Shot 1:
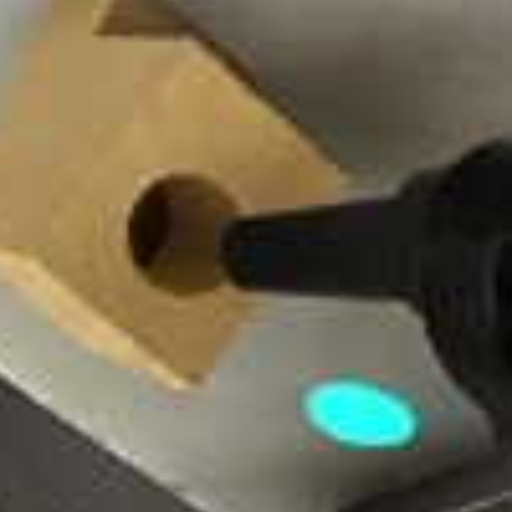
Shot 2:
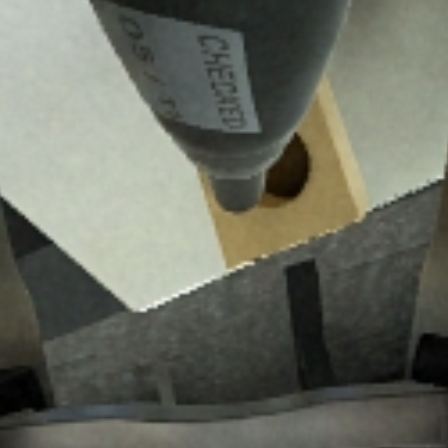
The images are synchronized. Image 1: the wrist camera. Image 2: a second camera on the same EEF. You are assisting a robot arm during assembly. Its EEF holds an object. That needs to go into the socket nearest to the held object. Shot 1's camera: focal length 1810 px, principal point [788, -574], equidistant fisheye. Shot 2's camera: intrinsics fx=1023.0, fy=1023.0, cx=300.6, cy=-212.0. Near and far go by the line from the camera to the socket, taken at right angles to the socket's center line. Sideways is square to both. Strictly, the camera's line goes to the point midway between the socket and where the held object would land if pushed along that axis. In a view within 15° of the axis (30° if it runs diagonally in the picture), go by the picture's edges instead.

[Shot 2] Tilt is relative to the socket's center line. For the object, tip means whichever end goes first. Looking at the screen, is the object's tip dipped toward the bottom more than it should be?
Yes
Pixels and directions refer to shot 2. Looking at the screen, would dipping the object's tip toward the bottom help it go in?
No
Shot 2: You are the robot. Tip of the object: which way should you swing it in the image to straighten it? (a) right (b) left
a
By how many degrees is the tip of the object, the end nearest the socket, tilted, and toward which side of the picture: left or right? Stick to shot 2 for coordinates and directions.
7° to the left
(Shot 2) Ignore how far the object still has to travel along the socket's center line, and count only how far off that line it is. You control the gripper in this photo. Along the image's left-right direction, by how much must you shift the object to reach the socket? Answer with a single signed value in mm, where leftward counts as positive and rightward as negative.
-2.4 mm
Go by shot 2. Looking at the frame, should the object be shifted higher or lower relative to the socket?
Higher
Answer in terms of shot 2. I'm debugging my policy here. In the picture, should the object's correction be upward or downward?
Upward
